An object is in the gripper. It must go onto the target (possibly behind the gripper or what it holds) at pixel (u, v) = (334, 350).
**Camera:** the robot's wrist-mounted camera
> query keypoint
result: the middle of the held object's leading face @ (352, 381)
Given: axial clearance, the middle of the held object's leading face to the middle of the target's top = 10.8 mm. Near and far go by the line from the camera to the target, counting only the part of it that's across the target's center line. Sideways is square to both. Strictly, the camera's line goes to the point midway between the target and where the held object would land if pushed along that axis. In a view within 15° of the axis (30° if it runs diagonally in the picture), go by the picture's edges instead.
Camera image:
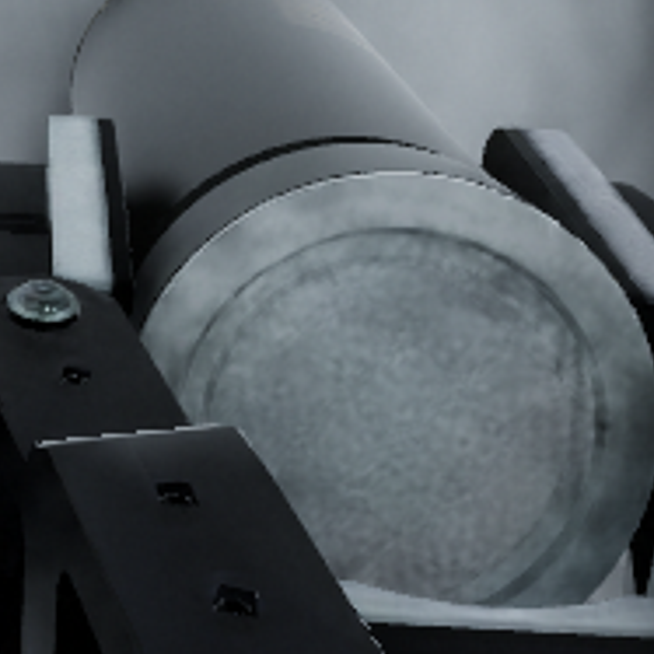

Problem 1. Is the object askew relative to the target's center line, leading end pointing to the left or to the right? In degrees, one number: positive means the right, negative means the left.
-3
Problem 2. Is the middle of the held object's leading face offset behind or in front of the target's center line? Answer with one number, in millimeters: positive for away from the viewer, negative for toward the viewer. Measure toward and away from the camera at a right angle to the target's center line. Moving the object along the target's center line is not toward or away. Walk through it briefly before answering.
Leading end at (352, 381), target at (334, 350)
Gap along the axis ≈ 10.8 mm
Pushed straight on, it lands at (329, 329)
Its miss has a component of 21.4 px toward the viewer
Scale that way ≈ 10.24 px/mm
Offset = 21.4 / 10.24 = 2.1 mm
Answer: -2.1
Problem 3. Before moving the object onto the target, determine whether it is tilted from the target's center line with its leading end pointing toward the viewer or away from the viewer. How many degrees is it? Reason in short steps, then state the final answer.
If it were straight, the object would be seen about 28° from end-on
It's seen about 21° from end-on
Its tail end leans 28 - 21 = 7° toward the viewer, so its leading end points away from the viewer
Answer: 7 degrees away
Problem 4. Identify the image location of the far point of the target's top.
(417, 535)
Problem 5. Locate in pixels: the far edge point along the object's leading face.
(449, 594)
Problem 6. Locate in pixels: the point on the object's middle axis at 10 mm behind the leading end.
(378, 422)
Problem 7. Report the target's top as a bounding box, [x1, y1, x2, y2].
[108, 136, 564, 549]
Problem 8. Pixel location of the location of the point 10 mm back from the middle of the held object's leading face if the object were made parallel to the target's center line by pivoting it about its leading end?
(378, 438)
